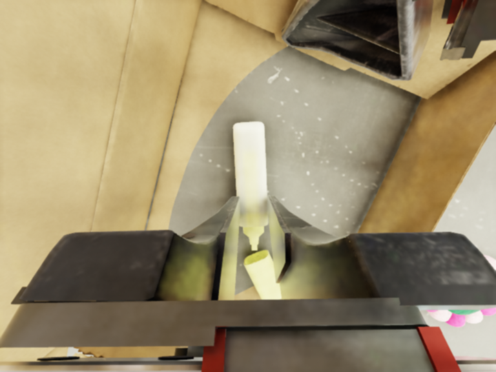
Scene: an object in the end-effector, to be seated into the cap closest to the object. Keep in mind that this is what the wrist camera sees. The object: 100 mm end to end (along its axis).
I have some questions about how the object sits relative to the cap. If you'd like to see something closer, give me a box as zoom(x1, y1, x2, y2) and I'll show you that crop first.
zoom(210, 210, 310, 310)
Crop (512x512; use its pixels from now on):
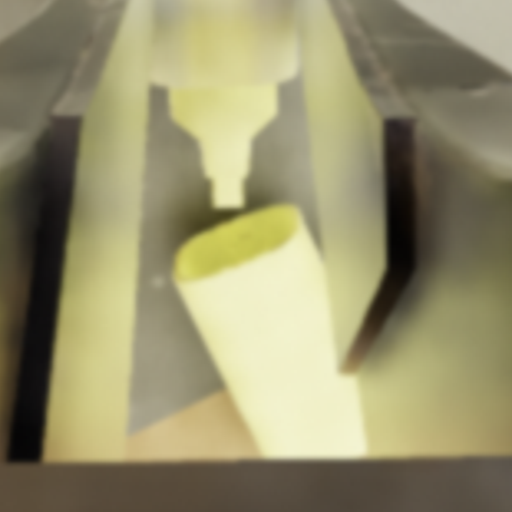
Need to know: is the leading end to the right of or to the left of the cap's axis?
Right
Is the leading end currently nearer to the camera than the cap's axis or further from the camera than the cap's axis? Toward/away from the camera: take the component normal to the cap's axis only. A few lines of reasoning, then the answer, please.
Leading end at (228, 205), cap at (235, 241)
Gap along the axis ≈ 11.7 mm
Pushed straight in, it lands at (257, 267)
Its miss has a component of 32.8 px nearer to the camera
Scale that way ≈ 3.03 px/mm
Offset = 32.8 / 3.03 = 10.8 mm
So: Nearer
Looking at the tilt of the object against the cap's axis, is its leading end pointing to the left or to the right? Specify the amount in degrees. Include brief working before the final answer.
Leading end at (228, 205)
30 mm back along its center line: (219, 25)
If it were straight, that would be at (149, 41)
The difference has a component of 69.4 px to the right
At about 6.48 px/mm, that's 69.4 / 6.48 = 10.7 mm
Its back end leans asin(10.7 / 30) = 21° that way, so its leading end points to the left
So: 21 degrees left
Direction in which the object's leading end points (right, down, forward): [0.05, 0.98, 0.17]
